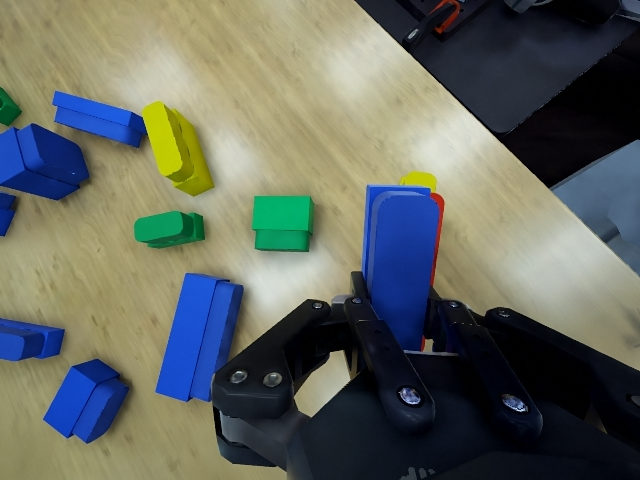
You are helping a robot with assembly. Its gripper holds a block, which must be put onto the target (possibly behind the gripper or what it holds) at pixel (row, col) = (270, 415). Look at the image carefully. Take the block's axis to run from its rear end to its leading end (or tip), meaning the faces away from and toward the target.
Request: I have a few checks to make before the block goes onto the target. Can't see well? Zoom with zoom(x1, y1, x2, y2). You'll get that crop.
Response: zoom(160, 120, 500, 460)
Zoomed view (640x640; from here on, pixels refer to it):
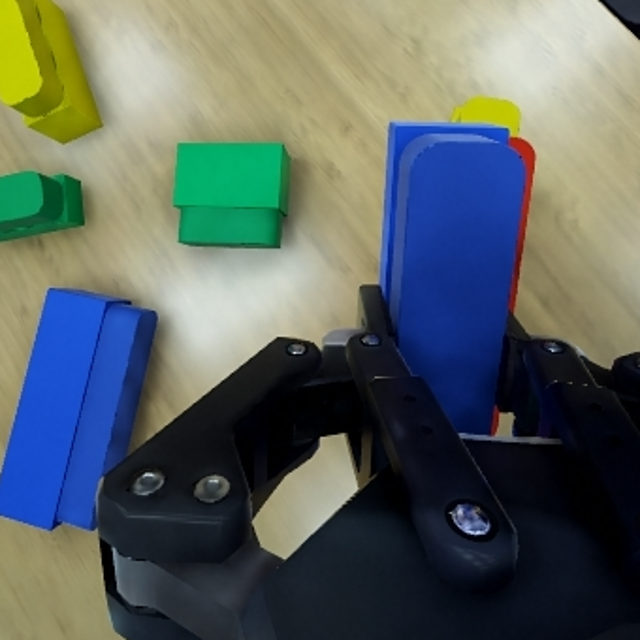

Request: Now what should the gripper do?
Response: Tilt the block's rear end 3° to the left and 24° toward the top of the picture, pivoting on its leading end. Turn it 8° clockwise, as seen from its rear end. Move the block 25 mm to the right and 10 mm toward the top of the picture. Then push it straight on.

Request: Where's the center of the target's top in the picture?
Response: (480, 283)

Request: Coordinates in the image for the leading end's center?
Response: (423, 309)

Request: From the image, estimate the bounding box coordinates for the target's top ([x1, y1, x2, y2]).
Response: [424, 133, 535, 443]

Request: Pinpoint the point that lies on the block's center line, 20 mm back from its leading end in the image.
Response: (433, 336)

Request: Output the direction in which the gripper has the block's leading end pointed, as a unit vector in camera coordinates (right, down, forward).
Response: [0.07, -0.27, 0.96]

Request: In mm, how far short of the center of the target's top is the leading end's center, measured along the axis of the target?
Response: Unclear from nearly end-on: about 21 to 43 mm. A side view would help.

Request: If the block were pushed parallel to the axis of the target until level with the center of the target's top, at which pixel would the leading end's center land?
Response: (416, 307)

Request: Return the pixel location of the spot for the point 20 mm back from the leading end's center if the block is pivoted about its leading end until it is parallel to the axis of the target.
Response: (429, 310)
